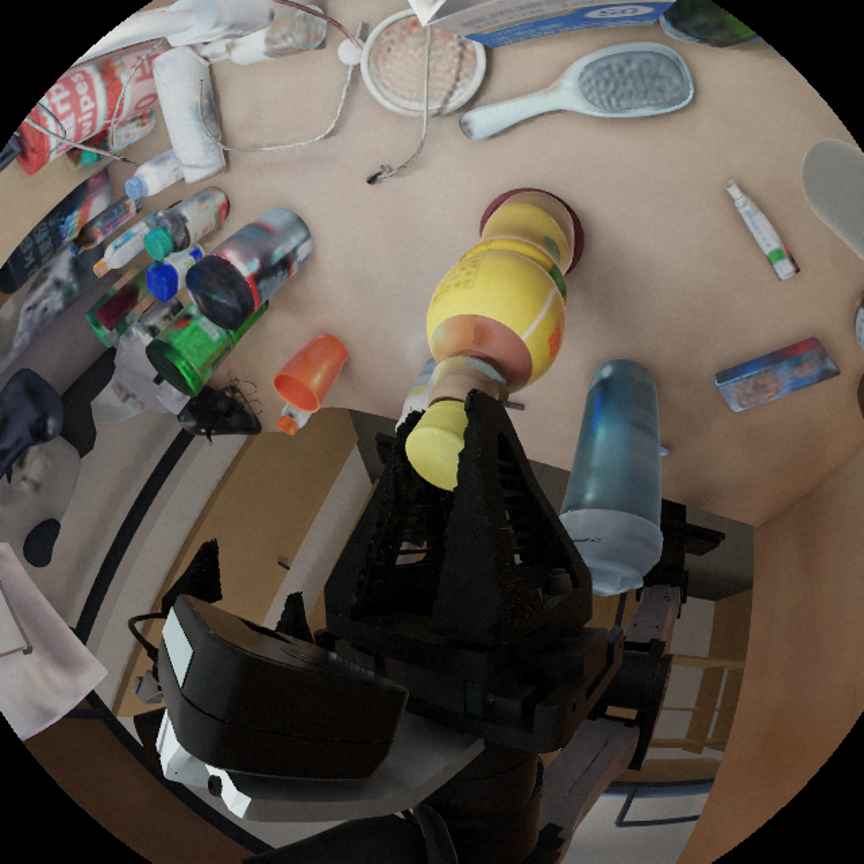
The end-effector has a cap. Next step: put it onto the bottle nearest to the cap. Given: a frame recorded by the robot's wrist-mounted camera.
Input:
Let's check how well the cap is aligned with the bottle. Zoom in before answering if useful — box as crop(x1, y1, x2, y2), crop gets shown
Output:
crop(380, 330, 520, 470)
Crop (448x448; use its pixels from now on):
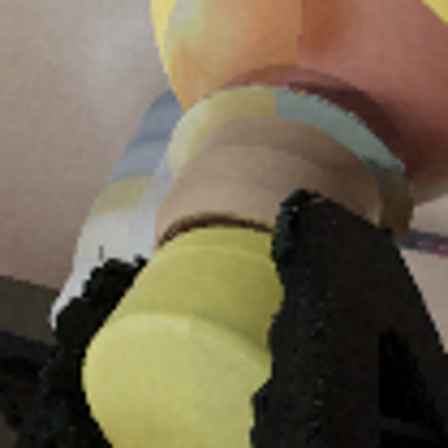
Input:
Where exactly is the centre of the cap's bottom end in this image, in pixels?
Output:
(258, 332)
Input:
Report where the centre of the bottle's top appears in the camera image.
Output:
(249, 280)
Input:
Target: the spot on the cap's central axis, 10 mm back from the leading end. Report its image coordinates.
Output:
(223, 387)
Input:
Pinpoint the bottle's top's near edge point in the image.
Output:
(272, 219)
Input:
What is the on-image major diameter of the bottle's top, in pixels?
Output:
206
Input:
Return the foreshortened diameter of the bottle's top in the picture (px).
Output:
119
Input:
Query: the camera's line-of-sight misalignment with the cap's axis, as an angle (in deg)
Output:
47
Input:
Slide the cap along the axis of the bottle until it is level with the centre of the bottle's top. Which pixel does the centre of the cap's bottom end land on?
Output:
(273, 294)
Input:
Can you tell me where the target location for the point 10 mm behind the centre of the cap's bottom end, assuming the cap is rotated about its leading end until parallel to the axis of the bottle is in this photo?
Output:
(230, 401)
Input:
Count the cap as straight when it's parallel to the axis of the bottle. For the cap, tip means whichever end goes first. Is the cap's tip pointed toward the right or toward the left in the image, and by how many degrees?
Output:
Toward the right, 8°
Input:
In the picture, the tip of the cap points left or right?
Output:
right
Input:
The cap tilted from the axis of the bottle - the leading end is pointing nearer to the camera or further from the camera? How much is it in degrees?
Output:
11° further
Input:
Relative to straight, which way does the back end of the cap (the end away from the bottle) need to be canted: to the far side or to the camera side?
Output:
Far side
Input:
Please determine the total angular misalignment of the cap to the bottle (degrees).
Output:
13
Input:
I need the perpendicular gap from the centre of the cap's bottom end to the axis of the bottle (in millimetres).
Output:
3.5
